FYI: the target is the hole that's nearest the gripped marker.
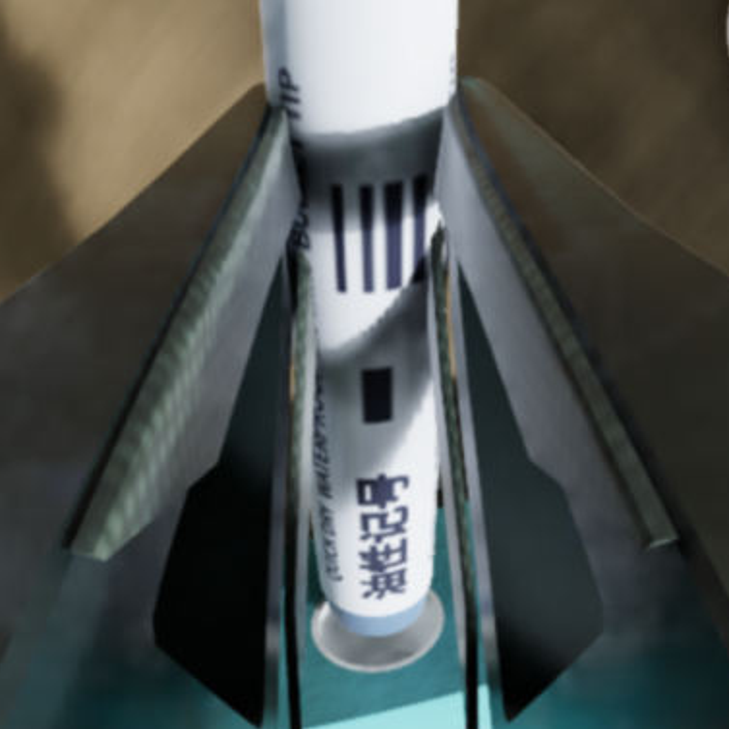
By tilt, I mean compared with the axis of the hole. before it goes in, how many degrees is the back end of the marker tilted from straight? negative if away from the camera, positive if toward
+2°
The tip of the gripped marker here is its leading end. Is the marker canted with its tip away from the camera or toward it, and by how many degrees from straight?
Tip away from the camera, 2°
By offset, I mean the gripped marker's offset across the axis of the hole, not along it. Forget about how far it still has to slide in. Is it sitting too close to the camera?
No
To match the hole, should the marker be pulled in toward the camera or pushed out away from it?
Pulled in
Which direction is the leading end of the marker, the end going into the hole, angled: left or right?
left
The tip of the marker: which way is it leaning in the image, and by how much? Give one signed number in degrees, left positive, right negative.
5°
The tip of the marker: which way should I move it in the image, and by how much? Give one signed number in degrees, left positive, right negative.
-5°
